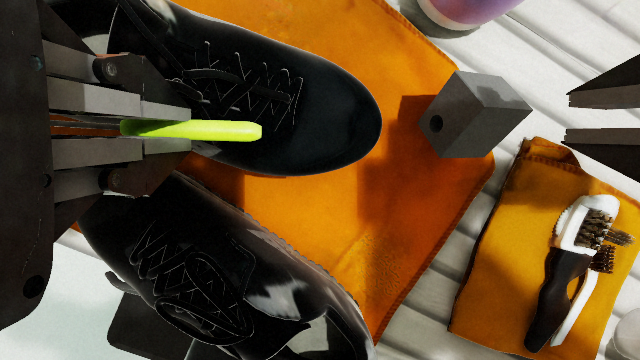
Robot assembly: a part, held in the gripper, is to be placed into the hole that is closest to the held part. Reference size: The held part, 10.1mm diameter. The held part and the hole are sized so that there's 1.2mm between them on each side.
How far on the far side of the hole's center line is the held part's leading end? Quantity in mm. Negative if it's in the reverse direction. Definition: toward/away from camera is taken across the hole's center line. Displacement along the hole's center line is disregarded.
-7

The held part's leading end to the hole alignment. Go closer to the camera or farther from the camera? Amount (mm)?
Farther, 7 mm

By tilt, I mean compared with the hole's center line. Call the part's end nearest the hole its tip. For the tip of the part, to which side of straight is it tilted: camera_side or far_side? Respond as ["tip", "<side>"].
["tip", "camera_side"]

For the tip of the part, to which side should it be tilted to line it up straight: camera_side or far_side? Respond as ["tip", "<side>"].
["tip", "far_side"]

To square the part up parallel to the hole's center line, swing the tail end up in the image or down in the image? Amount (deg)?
Down, 1 deg

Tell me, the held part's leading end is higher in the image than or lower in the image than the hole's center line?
Lower

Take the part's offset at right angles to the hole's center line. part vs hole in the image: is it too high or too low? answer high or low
low

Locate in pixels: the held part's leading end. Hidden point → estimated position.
(261, 132)

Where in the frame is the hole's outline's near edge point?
(443, 124)

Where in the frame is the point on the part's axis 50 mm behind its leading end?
(155, 127)

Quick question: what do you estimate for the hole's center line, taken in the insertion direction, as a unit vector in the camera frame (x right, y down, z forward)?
[0.90, -0.04, 0.43]

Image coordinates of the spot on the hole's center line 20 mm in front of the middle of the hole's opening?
(413, 123)

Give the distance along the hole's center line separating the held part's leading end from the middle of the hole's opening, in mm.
124 mm

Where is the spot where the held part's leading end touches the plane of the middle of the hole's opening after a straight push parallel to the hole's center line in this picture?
(443, 135)

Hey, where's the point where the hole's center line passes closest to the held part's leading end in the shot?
(257, 116)
